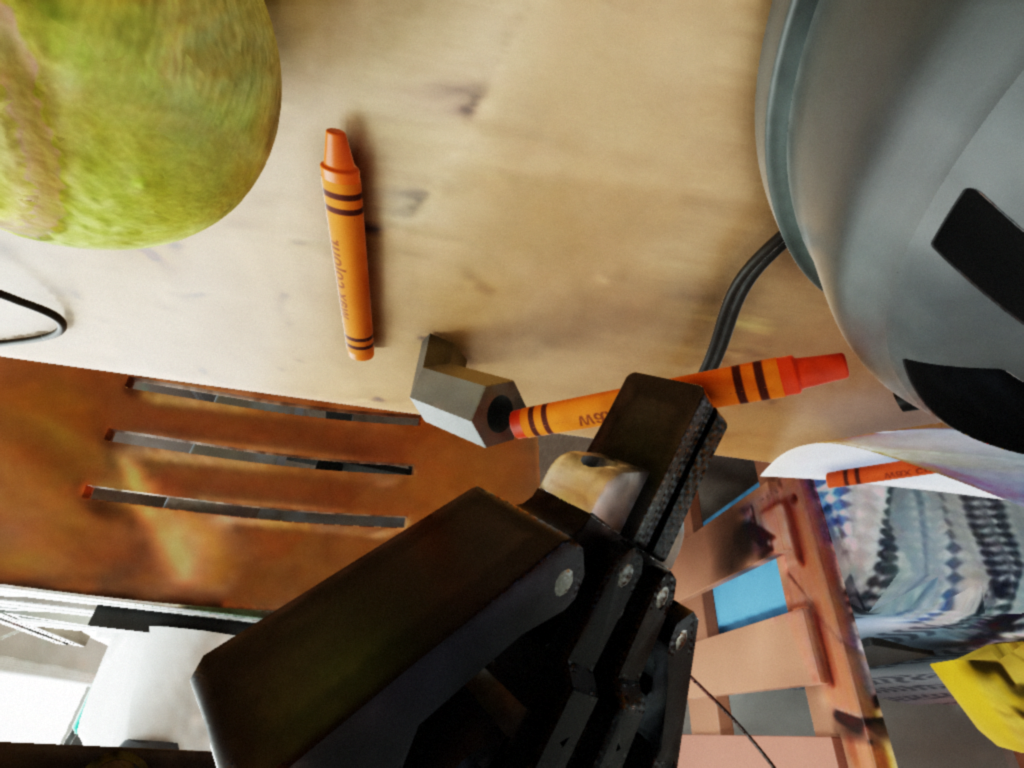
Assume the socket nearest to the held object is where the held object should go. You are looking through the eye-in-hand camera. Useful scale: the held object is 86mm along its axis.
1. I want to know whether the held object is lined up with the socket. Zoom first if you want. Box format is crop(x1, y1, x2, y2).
crop(460, 340, 620, 500)
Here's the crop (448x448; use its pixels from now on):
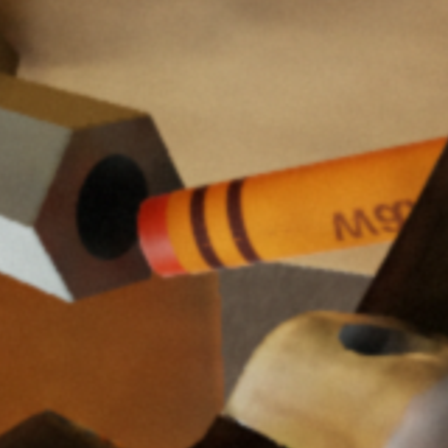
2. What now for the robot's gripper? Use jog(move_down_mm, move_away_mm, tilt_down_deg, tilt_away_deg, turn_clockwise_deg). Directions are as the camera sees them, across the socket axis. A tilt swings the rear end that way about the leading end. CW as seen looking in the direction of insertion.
jog(-1.6, -4.0, 24, -6, 0)
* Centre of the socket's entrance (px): [112, 207]
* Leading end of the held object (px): [152, 238]
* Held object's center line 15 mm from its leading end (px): [269, 216]
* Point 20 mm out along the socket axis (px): [244, 253]
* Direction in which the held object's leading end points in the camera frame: [-0.80, 0.19, 0.57]
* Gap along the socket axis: 3.3 mm
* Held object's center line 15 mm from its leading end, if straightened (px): [251, 274]
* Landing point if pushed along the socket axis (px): [132, 230]
